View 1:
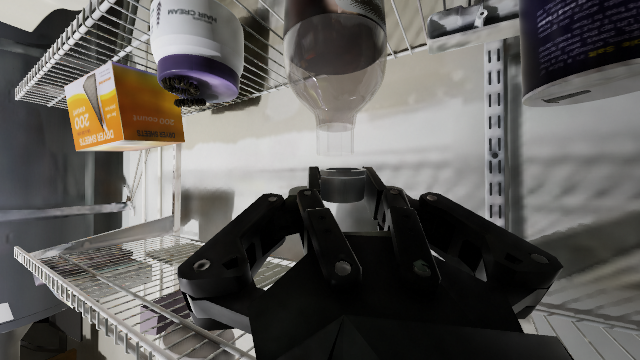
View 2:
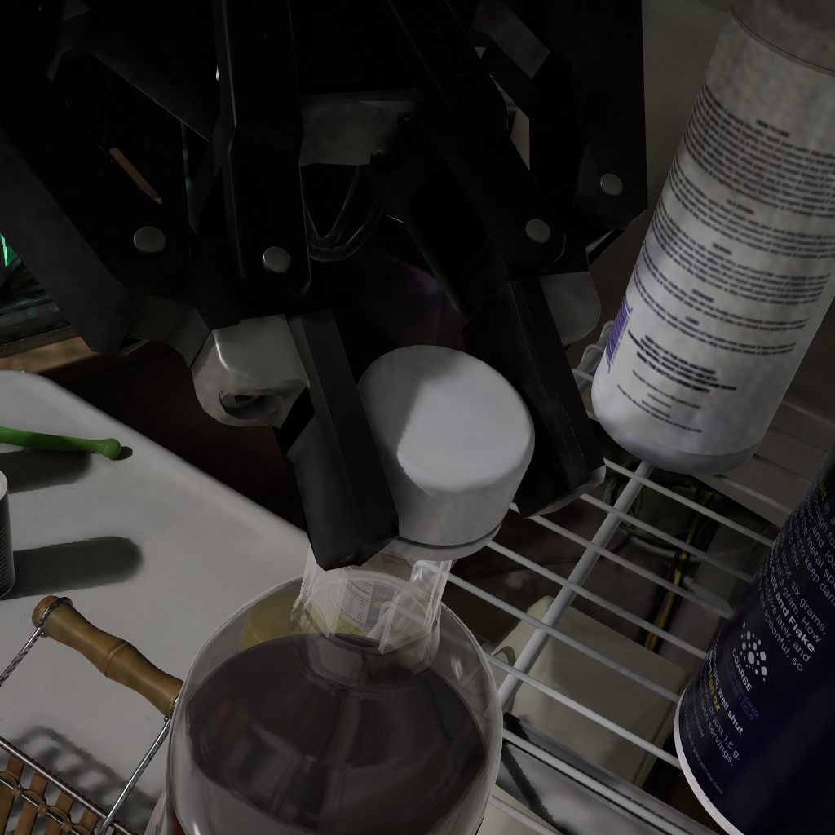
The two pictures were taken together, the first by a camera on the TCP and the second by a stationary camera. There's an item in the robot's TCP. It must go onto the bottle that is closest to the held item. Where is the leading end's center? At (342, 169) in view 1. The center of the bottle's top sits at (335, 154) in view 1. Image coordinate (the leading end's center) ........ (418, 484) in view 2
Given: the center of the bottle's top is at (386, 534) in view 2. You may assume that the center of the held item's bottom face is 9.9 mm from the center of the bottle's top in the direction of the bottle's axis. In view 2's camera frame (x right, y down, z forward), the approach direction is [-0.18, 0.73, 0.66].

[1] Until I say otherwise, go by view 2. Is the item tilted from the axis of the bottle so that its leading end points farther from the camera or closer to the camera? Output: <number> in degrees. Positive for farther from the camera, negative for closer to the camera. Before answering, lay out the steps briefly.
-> If it were straight, the item would be seen about 45° from end-on
It's seen about 40° from end-on
Its rear end leans 45 - 40 = 5° closer to the camera, so its leading end points farther from the camera
=> +5
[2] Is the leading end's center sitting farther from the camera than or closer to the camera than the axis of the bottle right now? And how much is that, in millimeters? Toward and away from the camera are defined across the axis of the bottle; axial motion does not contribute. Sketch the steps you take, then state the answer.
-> View 2: leading end at (418, 484), bottle at (386, 534)
View 1: leading end at (342, 169), bottle at (335, 154)
Let g be the gap along the axis, d the offset away from view 2's camera, and s the offset to the right in view 2
s ≈ 3.4 mm
In view 2 it looks 9.6 mm out along the axis: 0.68 g + 0.74 d - 0.01 s = 9.6
In view 1 it looks 9.7 mm out along the axis: 0.99 g - 0.09 d + 0.09 s = 9.7
Solving: g = 9.8 mm, d = 4.0 mm
=> farther, 4.0 mm
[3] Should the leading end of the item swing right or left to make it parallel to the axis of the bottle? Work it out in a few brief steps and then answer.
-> Leading end at (418, 484)
20 mm back along its center line: (450, 411)
If it were straight, that would be at (440, 399)
The difference has a component of 12.3 px right
At about 6.18 px/mm, that's 12.3 / 6.18 = 2.0 mm
Its rear end leans asin(2.0 / 20) = 6° that way, so its leading end points left
=> right
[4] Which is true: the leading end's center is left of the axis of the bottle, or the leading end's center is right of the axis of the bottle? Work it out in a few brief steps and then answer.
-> Leading end at (418, 484), bottle at (386, 534)
Gap along the axis ≈ 9.9 mm
Pushed straight on, it lands at (408, 522)
Its miss has a component of 19.0 px right
Scale that way ≈ 5.63 px/mm
Offset = 19.0 / 5.63 = 3.4 mm
=> right
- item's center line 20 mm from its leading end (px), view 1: (342, 198)
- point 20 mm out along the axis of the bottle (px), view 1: (335, 184)
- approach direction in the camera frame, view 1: [0.00, -1.00, 0.02]
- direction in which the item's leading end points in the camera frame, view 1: [-0.01, -0.99, -0.12]
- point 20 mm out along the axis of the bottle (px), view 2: (405, 454)
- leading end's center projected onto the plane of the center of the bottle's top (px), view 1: (342, 154)
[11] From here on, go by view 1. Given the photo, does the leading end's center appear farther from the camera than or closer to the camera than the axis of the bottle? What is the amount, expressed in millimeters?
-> closer, 0.5 mm
